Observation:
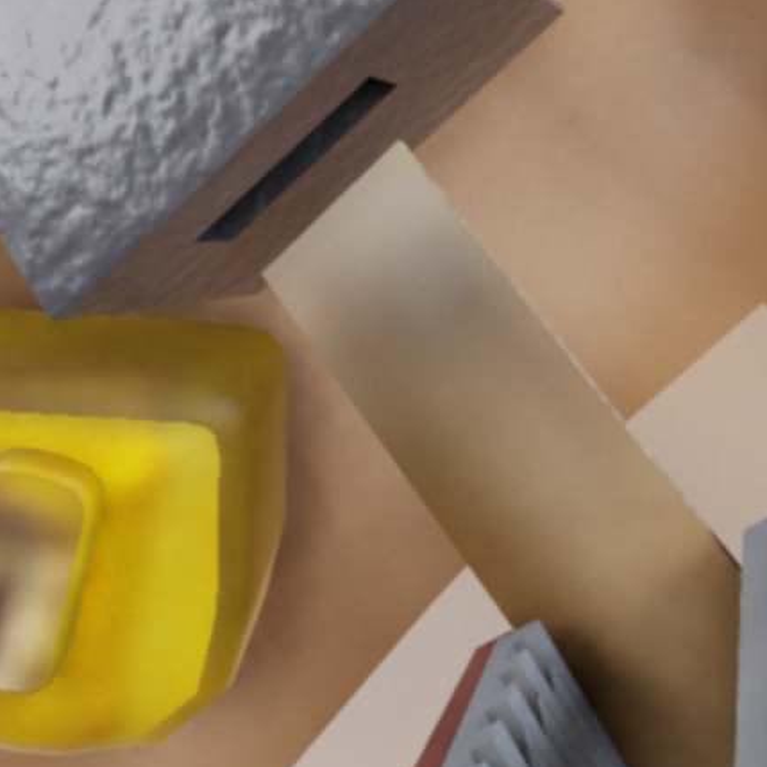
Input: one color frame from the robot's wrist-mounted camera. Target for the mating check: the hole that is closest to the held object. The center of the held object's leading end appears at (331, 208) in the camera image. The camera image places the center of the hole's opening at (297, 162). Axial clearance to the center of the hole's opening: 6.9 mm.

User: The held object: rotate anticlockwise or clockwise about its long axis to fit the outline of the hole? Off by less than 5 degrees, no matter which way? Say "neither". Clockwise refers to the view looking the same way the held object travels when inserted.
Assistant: neither
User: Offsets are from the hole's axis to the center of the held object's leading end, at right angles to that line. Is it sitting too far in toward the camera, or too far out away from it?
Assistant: Too far in toward the camera
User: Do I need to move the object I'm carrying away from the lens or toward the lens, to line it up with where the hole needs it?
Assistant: I need to move it away from the lens.
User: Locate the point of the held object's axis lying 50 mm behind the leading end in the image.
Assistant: (704, 705)
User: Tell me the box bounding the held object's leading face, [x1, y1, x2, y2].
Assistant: [260, 140, 402, 273]
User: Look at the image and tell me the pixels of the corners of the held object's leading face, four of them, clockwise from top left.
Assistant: (260, 273), (397, 140), (402, 141), (267, 272)
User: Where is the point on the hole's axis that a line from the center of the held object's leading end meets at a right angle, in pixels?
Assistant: (337, 217)
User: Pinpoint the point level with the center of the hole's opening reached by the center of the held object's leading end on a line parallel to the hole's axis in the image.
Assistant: (289, 150)
